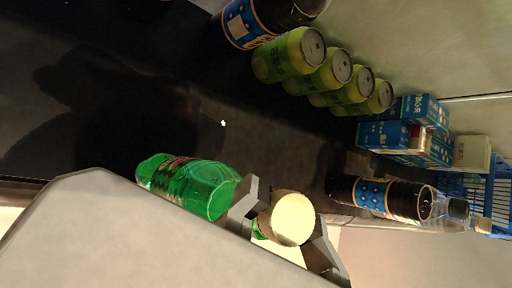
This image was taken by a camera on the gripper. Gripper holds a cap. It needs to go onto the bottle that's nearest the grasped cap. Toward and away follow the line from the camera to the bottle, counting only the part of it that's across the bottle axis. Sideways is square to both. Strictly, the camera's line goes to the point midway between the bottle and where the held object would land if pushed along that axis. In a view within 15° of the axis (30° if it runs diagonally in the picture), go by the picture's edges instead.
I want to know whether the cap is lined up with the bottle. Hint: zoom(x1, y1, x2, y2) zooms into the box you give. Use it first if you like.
zoom(230, 150, 340, 260)
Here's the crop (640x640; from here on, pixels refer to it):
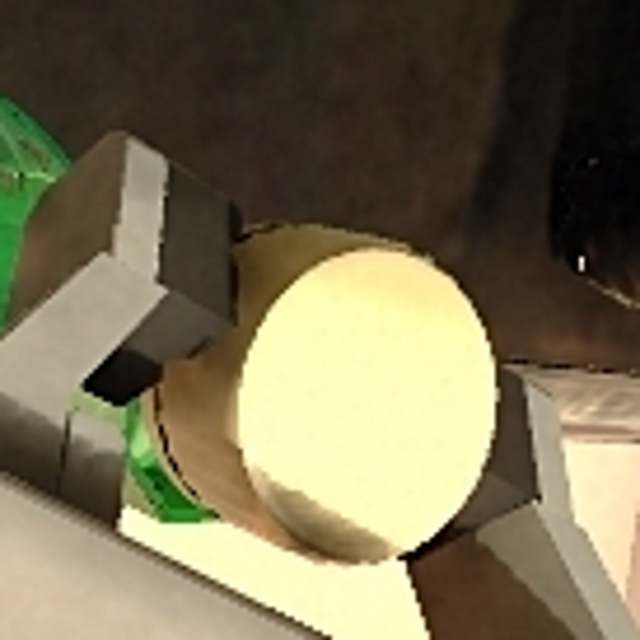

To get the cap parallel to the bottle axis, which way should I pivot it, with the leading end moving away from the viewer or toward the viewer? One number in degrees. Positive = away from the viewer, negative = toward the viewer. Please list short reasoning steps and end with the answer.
If it were straight, the cap would be seen about 44° from end-on
It's seen about 31° from end-on
Its rear end leans 44 - 31 = 13° toward the viewer, so its leading end points away from the viewer
=> -13

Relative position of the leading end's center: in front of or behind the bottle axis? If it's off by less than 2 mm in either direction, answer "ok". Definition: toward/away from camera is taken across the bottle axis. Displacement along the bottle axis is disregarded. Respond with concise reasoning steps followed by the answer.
Leading end at [273, 371], bottle at [216, 408]
Gap along the axis ≈ 6.1 mm
Pushed straight on, it lands at [235, 358]
Its miss has a component of 2.5 px away from the viewer
Scale that way ≈ 7.05 px/mm
Offset = 2.5 / 7.05 = 0.4 mm
=> ok

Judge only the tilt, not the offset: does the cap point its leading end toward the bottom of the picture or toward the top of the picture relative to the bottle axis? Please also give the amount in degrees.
Down, 1°
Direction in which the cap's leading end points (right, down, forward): [-0.42, 0.09, 0.90]
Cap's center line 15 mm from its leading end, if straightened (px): [378, 408]
